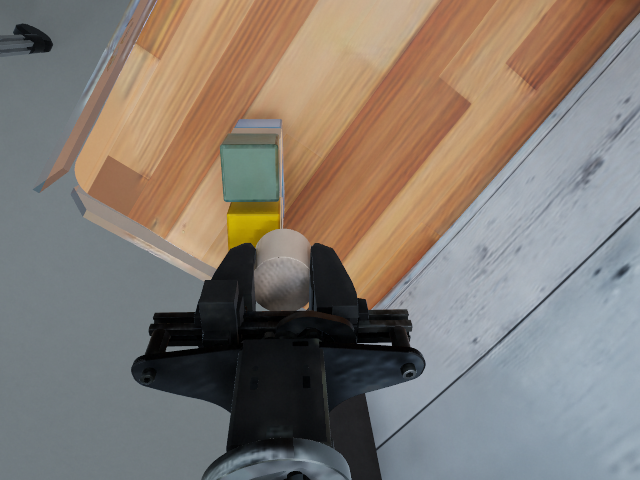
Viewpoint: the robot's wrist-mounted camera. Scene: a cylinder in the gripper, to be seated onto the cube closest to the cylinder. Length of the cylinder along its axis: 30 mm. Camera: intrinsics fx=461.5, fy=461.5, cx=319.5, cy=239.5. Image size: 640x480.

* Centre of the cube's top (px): (253, 238)
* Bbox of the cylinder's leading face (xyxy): [254, 228, 312, 279]
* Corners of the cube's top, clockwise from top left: (225, 214), (279, 214), (280, 261), (228, 261)
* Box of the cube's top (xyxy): [225, 214, 280, 261]
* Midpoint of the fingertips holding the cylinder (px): (283, 263)
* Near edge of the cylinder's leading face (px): (287, 228)
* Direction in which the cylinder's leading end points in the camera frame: [-0.06, -0.43, 0.90]
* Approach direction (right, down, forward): [-0.05, -0.42, 0.90]
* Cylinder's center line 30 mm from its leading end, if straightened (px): (282, 286)
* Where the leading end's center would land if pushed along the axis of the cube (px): (284, 236)
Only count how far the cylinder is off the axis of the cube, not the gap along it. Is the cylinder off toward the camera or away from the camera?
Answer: toward the camera
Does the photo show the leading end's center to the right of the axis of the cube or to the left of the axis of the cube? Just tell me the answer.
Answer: Right
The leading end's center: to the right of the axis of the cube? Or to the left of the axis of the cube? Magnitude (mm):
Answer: Right, 16.2 mm
